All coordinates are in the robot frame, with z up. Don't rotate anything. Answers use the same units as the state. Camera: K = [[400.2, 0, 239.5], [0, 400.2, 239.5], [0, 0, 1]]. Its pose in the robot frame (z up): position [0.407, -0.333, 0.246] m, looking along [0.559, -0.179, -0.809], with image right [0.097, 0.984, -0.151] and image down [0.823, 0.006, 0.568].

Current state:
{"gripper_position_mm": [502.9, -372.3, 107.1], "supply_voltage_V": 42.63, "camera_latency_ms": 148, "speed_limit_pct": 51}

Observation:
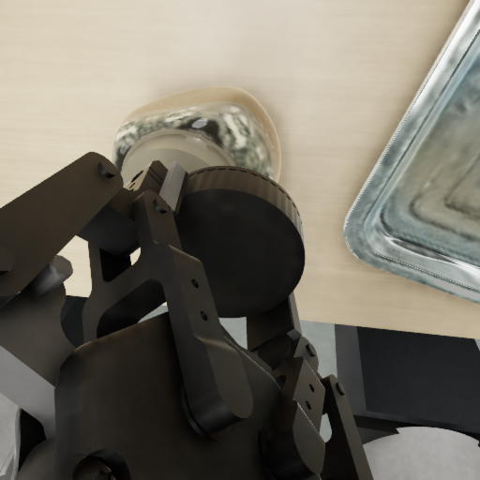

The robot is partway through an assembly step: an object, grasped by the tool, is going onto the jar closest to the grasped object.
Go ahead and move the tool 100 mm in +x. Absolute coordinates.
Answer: [602.9, -372.3, 107.1]
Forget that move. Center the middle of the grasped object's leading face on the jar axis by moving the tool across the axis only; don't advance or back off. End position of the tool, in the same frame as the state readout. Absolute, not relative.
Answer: [498.1, -401.0, 107.1]
